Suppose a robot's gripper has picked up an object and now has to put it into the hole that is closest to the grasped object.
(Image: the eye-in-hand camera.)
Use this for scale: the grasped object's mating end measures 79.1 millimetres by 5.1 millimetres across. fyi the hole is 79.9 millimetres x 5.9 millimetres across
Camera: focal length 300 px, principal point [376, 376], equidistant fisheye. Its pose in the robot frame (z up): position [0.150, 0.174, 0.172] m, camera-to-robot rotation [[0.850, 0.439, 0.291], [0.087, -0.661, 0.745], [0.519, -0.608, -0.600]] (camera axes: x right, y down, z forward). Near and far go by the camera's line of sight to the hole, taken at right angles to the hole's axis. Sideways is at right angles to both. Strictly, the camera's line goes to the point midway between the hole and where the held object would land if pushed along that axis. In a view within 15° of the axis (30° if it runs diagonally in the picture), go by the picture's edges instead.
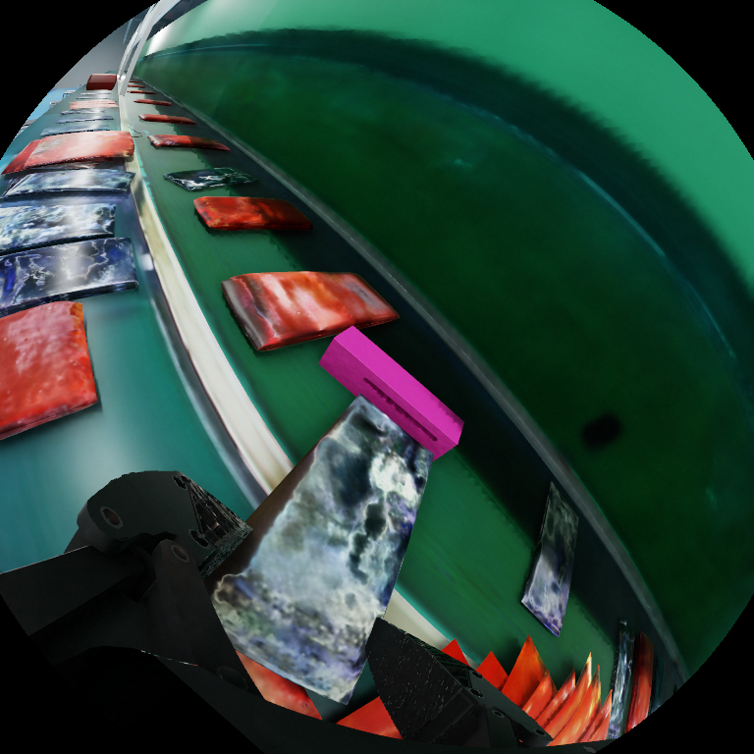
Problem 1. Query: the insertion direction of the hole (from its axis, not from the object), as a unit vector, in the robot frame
[0.38, 0.93, 0.00]
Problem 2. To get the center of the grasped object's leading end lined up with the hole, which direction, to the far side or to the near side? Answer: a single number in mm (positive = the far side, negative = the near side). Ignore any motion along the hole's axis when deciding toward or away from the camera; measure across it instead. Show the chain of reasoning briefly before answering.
Leading end at [397, 424], hole at [400, 410]
Gap along the axis ≈ 8.6 mm
Pushed straight in, it lands at [401, 419]
Its miss has a component of 7.0 px to the far side
Scale that way ≈ 0.93 px/mm
Offset = 7.0 / 0.93 = 7.5 mm
Answer: -7.5
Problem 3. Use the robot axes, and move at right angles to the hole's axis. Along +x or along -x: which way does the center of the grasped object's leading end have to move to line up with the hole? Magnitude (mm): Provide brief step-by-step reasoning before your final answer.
Move right ≈ -4.3 mm, along [0.91, -0.37, 0.20]
Move to the far side ≈ -7.5 mm, along [0.19, -0.08, -0.98]
x: -4.3 × 0.91 + -7.5 × 0.19 = -5.3 mm
Answer: 5.3 mm -x
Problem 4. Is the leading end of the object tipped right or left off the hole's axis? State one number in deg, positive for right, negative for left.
-2
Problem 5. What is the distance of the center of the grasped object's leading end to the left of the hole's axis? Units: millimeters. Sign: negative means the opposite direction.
-4.3
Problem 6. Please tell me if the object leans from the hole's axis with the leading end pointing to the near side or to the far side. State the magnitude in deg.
9° to the far side
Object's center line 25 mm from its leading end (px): [389, 441]
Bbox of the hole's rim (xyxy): [363, 378, 436, 440]
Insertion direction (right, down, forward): [0.40, -0.45, 0.80]
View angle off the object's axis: 33°
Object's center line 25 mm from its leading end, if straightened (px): [385, 443]
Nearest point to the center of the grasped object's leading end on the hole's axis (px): [396, 416]
